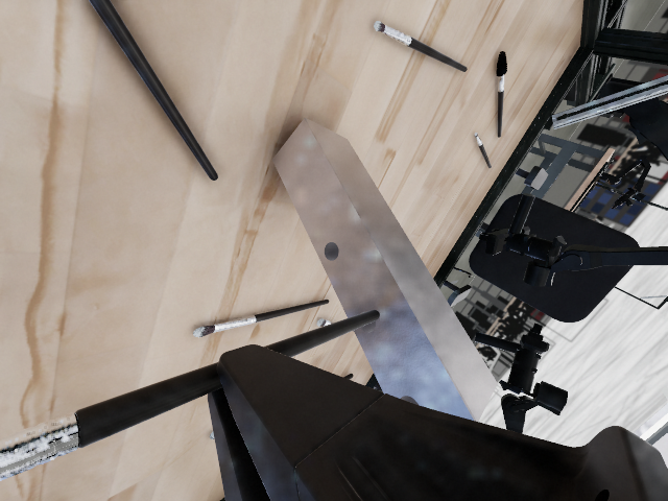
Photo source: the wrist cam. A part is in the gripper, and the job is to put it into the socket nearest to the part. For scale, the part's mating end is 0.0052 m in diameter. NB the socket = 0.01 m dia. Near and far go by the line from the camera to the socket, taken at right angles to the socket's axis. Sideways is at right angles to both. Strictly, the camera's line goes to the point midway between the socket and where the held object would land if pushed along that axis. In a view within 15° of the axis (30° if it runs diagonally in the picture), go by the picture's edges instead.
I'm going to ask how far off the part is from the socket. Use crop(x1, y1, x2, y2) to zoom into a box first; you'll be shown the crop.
crop(320, 270, 430, 380)
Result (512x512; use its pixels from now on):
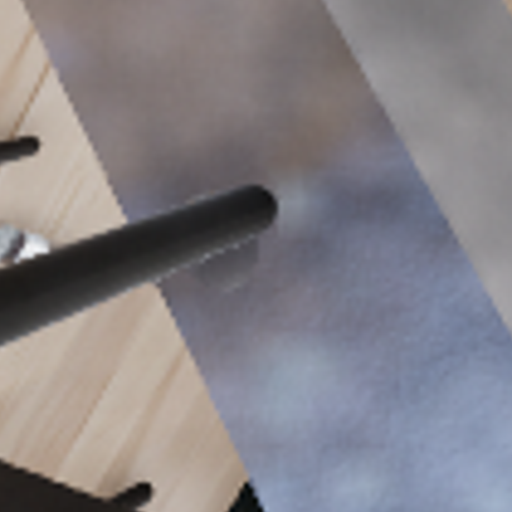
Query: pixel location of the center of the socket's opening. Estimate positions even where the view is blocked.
[215, 241]
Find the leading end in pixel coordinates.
[265, 204]
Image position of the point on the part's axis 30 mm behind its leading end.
[80, 276]
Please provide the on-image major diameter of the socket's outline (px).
101 px
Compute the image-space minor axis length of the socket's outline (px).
79 px
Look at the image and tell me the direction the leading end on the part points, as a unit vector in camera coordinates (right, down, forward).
[0.62, -0.02, 0.78]
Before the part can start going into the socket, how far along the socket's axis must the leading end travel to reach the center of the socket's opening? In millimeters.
3.0 mm
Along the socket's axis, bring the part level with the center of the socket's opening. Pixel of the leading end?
[280, 198]
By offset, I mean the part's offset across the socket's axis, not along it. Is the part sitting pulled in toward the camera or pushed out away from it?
Pulled in toward the camera, 9.3 mm.
